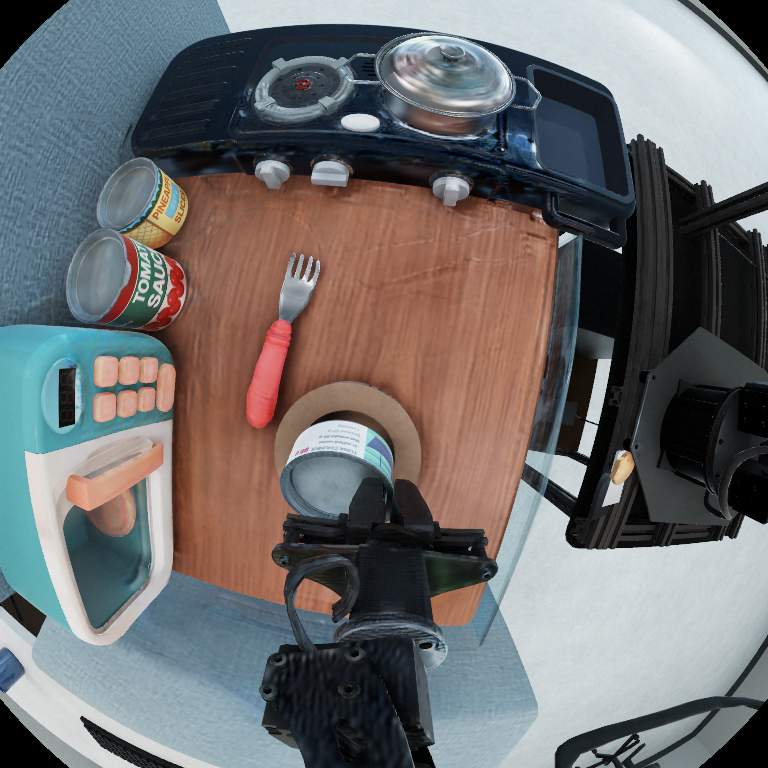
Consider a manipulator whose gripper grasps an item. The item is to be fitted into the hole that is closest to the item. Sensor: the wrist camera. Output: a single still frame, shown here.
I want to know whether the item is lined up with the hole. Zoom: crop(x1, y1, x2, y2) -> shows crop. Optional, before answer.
crop(250, 340, 460, 550)
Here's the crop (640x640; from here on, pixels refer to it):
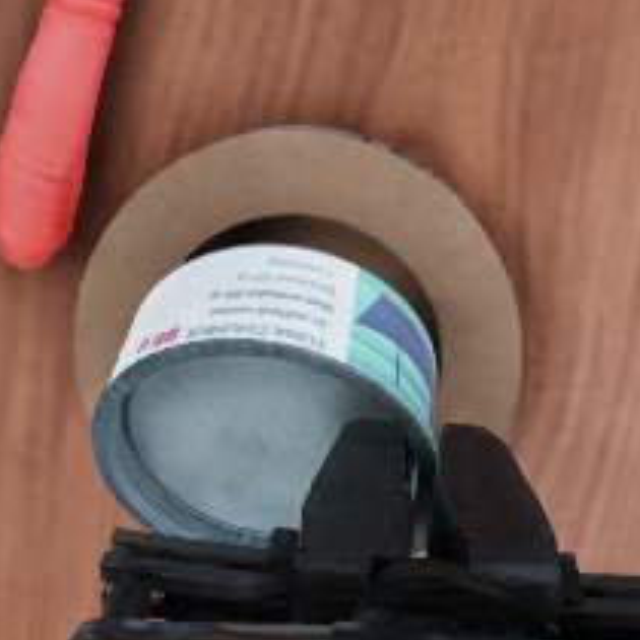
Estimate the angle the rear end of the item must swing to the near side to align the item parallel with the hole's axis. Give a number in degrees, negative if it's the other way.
+25
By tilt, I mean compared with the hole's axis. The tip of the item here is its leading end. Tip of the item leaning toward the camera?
Yes
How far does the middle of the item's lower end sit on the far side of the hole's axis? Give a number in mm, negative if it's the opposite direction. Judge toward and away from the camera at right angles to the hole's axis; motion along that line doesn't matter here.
-3.7
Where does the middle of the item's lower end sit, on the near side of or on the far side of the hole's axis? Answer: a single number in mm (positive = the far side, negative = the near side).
-3.7
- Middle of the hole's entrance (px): (293, 360)
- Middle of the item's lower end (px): (283, 365)
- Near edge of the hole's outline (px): (337, 220)
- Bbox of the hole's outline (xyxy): [148, 214, 442, 496]
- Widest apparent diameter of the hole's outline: 295 px
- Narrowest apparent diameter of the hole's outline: 279 px
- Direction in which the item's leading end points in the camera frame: [0.04, -0.48, 0.88]
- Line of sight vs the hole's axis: 16 degrees
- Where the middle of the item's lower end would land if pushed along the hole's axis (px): (290, 343)
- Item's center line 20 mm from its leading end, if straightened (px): (274, 393)
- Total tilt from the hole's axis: 26 degrees
